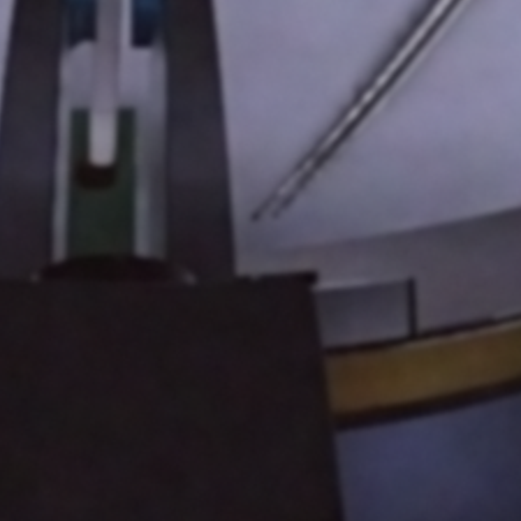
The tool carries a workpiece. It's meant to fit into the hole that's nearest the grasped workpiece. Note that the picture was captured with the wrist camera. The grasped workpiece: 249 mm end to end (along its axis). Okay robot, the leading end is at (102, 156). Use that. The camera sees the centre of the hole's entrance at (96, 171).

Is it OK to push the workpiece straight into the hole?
No. Swing the workpiece's tail end 4.3 deg to the left and 2.9 deg further from the camera, pivoting on its leading end. Move the workpiece 2.2 mm to the left and 4.3 mm nearer to the camera. Then guide it straight in.
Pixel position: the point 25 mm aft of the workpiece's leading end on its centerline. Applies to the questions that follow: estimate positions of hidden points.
(104, 105)
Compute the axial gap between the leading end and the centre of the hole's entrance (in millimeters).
1.6
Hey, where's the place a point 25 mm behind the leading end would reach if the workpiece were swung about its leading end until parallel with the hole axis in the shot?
(96, 102)
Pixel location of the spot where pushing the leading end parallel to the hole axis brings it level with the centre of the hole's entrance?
(102, 159)
